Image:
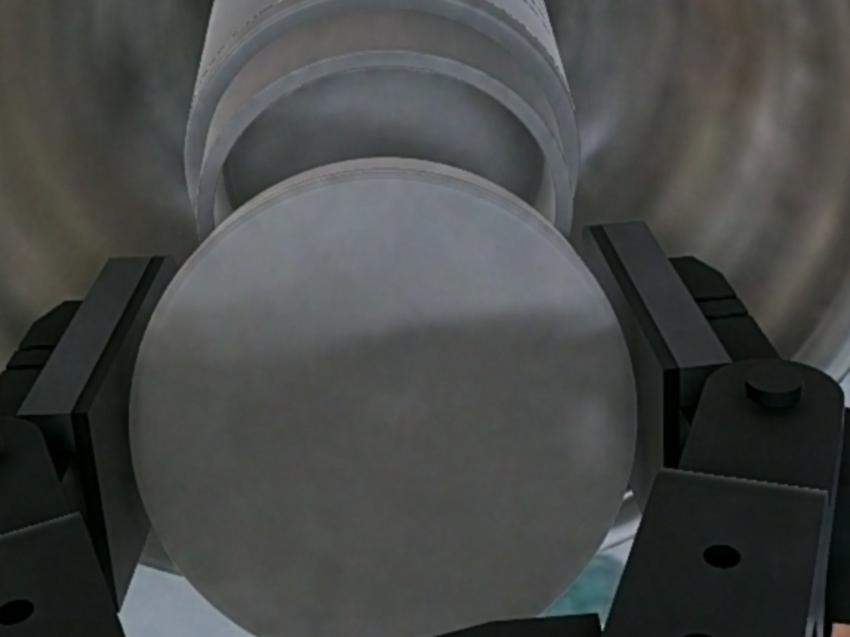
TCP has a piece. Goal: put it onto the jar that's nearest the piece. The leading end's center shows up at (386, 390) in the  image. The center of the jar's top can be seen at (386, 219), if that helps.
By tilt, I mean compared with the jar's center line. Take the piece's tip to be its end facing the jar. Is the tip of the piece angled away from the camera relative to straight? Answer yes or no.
yes
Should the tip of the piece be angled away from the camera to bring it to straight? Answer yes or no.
no
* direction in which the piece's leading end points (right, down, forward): [-0.04, -0.05, 1.00]
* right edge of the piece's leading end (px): (619, 381)
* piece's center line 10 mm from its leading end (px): (385, 417)
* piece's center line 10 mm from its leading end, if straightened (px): (388, 455)
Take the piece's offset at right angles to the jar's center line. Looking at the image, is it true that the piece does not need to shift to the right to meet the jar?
No
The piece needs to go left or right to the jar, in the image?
Right
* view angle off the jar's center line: 33 degrees
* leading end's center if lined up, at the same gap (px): (389, 298)
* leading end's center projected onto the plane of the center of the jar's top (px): (383, 307)
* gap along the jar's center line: 14.9 mm
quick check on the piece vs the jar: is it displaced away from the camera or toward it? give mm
away from the camera, 12.3 mm
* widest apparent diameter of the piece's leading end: 471 px
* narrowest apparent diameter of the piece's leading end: 460 px
